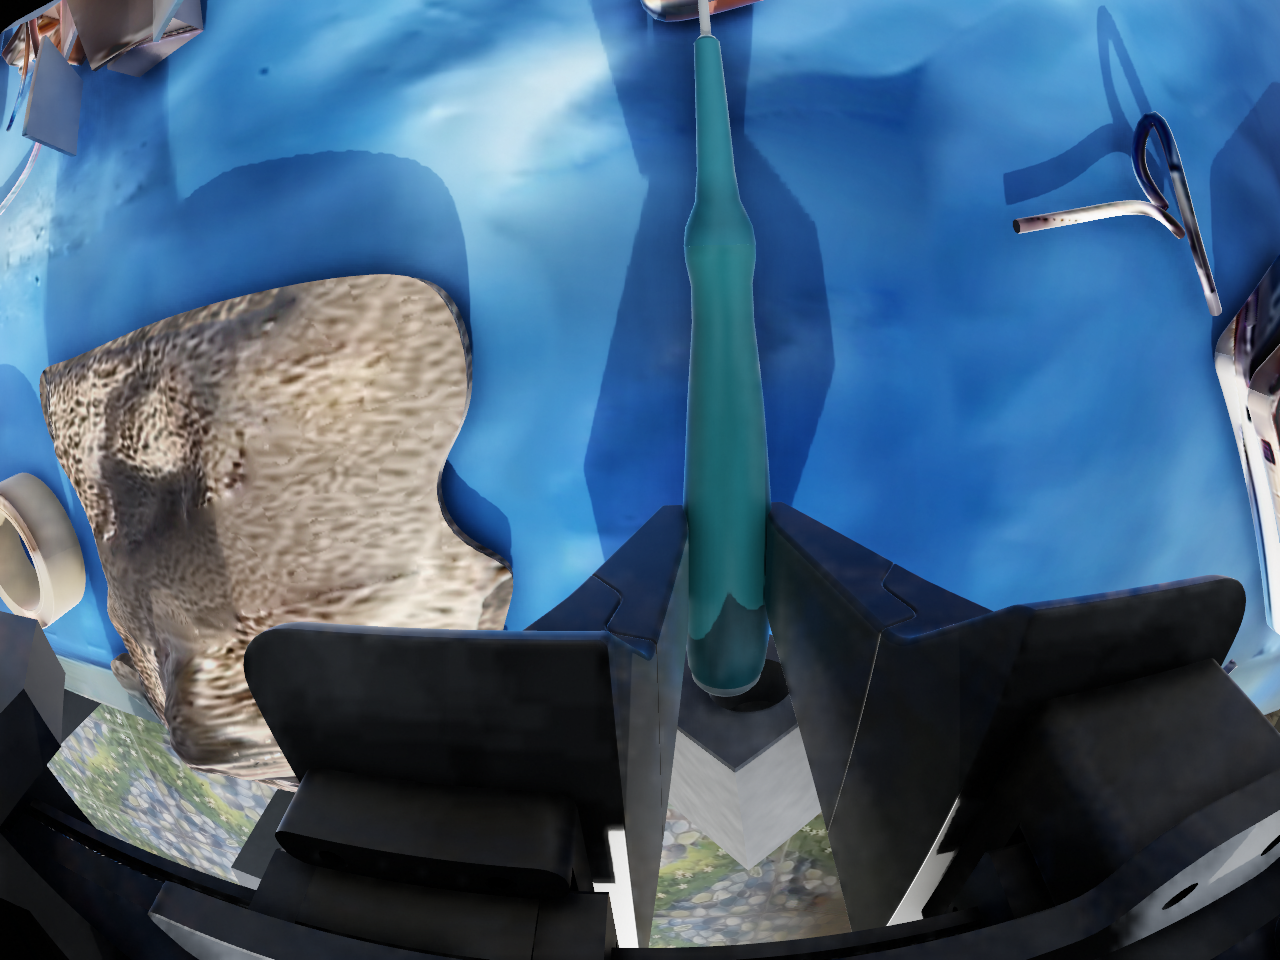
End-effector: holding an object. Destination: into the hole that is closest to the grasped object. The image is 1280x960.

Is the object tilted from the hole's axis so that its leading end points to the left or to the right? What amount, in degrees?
7° left

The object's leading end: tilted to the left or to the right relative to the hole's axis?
left

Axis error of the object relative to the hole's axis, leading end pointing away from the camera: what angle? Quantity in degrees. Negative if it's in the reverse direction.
1

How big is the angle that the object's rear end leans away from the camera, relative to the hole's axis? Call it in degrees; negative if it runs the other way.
-1

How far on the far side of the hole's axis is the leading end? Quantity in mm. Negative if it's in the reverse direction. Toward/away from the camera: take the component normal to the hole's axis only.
-1.4

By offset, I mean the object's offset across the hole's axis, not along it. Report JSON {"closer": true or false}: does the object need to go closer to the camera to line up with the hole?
{"closer": false}

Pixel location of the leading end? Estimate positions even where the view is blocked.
[726, 680]

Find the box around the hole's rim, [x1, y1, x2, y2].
[708, 658, 793, 712]

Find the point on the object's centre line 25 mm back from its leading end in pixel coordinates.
[727, 571]

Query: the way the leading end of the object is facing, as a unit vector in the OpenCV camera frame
[0.06, 0.94, 0.34]

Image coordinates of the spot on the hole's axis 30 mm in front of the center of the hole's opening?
[734, 555]

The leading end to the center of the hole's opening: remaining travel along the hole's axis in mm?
2.9 mm

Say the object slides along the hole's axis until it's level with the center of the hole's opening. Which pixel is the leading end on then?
[727, 691]
